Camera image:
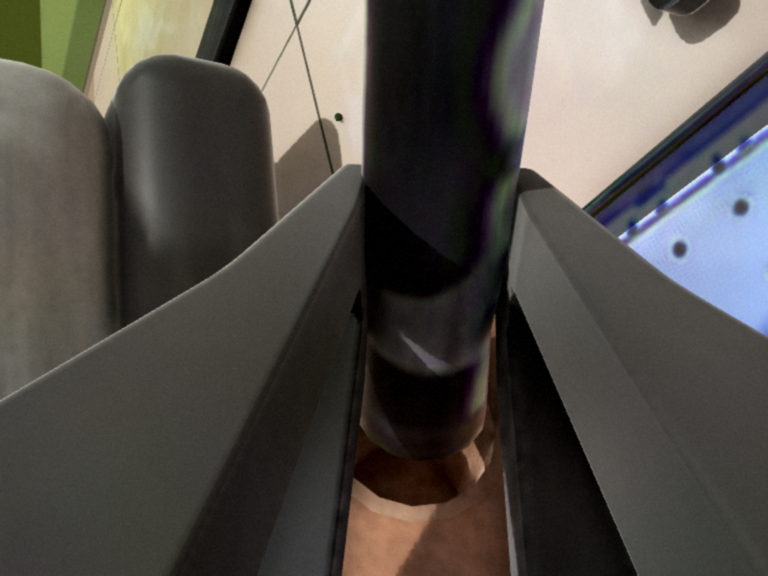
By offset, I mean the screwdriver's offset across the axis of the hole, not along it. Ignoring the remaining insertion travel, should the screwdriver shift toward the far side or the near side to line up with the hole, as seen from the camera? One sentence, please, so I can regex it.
It should shift toward the near side.
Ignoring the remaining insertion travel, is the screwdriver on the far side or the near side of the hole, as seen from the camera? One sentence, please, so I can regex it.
It is on the far side.
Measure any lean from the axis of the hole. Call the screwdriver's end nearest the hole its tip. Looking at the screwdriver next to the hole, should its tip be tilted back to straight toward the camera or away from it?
Its tip should be tilted back away from the camera.
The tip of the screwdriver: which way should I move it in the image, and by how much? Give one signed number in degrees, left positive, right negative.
4.5°
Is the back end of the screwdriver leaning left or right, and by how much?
Left, 4.5°
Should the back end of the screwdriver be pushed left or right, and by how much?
Right, 4.5°
